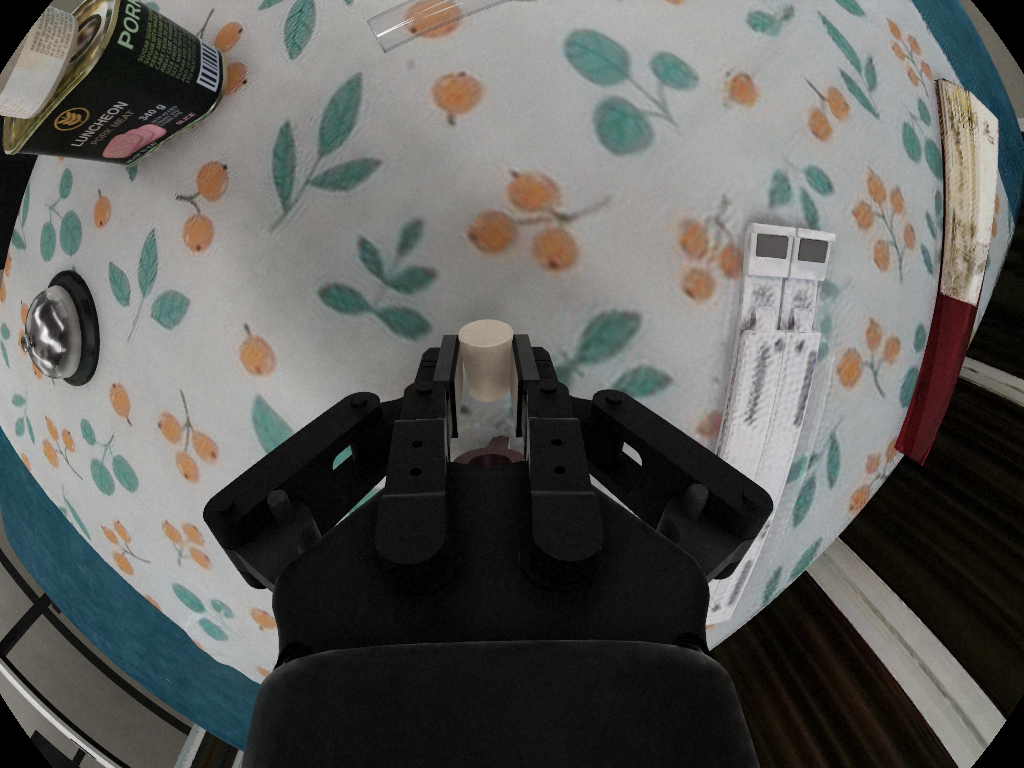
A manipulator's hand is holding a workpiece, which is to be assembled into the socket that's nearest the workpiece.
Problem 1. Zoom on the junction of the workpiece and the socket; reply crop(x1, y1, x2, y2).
crop(360, 280, 650, 570)
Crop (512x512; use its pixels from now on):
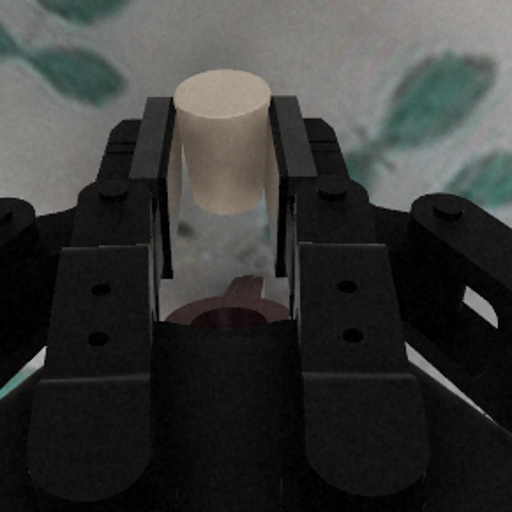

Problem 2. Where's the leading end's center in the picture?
[228, 193]

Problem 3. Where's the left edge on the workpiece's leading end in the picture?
[192, 196]

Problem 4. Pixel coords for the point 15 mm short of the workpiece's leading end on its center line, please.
[224, 139]

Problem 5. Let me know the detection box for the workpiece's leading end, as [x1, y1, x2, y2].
[193, 172, 263, 216]

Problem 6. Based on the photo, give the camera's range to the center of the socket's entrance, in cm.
18.4 cm

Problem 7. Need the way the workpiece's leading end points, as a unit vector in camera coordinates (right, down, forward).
[0.02, 0.79, 0.61]

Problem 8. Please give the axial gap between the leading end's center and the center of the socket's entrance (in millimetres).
36

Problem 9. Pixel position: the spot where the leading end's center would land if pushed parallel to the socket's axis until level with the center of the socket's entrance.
[236, 333]

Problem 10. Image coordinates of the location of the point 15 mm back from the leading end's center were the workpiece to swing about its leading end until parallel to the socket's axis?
[224, 129]

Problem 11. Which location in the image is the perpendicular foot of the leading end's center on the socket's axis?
[219, 188]

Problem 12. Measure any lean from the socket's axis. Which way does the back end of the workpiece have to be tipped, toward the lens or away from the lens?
Away from the lens

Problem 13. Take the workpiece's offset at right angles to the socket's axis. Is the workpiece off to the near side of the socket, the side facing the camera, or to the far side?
near

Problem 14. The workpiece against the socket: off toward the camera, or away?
toward the camera

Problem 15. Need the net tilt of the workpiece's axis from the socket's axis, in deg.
20
